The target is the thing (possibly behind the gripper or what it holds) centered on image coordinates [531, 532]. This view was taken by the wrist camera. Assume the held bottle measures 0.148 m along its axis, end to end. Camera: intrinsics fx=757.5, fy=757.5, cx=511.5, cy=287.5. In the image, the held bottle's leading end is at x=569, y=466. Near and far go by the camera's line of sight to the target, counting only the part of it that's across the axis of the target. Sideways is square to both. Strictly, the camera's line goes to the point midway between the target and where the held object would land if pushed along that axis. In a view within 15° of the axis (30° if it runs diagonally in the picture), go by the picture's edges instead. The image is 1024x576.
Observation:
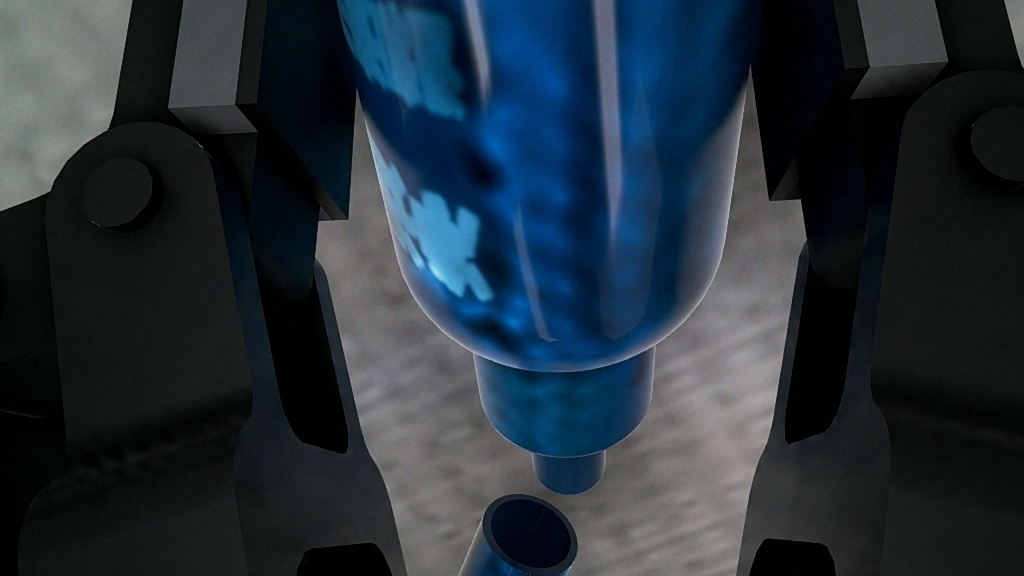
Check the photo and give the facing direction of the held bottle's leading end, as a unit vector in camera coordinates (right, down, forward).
[0.08, 0.74, 0.67]
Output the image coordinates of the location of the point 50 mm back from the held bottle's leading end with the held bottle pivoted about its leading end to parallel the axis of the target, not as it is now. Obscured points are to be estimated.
x=689, y=214
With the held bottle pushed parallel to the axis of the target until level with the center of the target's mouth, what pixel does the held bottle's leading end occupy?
x=540, y=525
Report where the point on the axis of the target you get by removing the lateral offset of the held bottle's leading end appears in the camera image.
x=559, y=471
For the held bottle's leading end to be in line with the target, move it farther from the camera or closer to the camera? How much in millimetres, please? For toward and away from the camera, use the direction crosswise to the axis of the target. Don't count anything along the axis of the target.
closer, 2.5 mm
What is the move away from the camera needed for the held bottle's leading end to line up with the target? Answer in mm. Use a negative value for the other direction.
-2.5
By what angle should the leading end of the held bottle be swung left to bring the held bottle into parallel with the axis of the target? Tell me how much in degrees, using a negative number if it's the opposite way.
16
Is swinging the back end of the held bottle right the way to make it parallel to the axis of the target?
yes
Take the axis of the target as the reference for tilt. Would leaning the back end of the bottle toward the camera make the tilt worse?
Yes
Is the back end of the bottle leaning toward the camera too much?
Yes
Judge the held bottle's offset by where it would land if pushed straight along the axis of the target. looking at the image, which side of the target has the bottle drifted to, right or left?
right
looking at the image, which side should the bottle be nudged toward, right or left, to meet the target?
left
